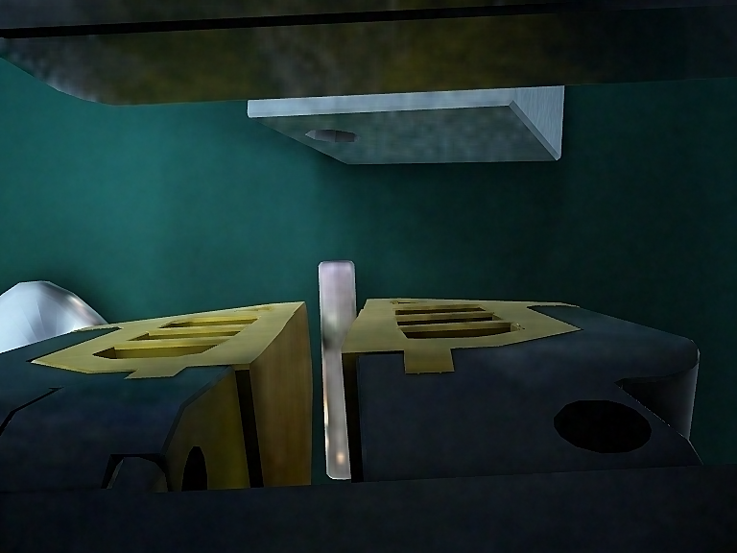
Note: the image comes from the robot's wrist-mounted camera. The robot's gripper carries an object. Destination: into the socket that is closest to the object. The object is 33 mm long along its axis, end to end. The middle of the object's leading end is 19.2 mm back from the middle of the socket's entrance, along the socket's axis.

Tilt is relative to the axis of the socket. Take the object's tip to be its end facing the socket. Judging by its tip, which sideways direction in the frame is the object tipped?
Left

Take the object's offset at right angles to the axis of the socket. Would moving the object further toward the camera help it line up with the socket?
Yes

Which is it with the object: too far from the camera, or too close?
Too far from the camera, 2 mm.

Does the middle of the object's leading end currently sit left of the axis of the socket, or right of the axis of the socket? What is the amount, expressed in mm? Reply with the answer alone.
right, 2 mm

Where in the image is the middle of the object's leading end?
[336, 261]

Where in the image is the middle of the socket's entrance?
[333, 136]

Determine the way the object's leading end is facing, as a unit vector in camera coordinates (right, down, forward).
[-0.04, -1.00, 0.06]

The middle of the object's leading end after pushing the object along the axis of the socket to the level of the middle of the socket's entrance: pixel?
[344, 139]

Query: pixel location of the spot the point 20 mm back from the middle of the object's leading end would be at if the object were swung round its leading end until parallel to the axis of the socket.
[327, 390]
